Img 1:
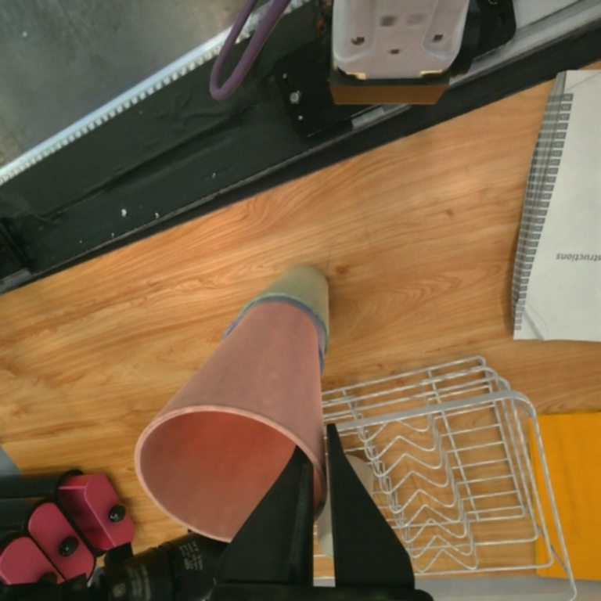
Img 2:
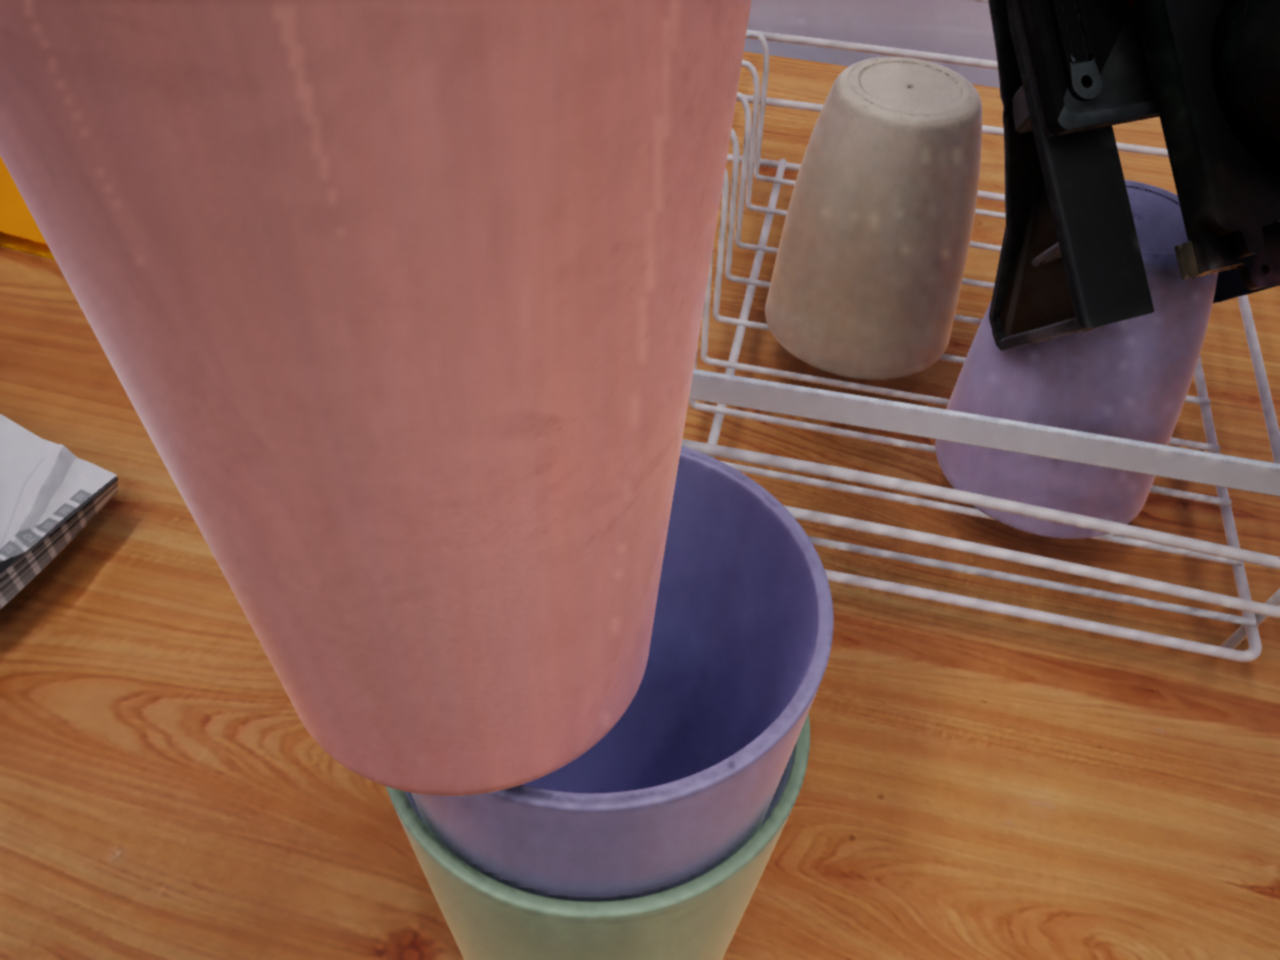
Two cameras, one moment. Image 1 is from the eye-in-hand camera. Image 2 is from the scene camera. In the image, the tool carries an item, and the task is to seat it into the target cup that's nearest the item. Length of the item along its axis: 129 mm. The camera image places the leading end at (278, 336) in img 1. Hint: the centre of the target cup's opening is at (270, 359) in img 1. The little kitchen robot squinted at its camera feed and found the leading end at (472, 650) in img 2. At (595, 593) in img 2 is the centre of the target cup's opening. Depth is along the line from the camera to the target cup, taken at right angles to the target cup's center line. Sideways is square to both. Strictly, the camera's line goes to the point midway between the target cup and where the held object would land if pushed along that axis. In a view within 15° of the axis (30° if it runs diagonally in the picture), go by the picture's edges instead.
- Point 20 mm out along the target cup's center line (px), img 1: (264, 374)
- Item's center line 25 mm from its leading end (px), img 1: (272, 353)
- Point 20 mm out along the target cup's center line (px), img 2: (595, 518)
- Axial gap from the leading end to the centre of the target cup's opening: 3 mm
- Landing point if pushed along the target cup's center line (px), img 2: (473, 660)
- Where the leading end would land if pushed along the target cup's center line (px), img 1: (279, 334)
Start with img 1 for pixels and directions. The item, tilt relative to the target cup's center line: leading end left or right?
Left
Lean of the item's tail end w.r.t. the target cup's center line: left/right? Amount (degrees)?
Right, 4°
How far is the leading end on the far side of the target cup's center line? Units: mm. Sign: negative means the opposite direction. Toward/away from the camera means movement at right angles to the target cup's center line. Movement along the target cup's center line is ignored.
-26
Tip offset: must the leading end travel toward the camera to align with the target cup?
No
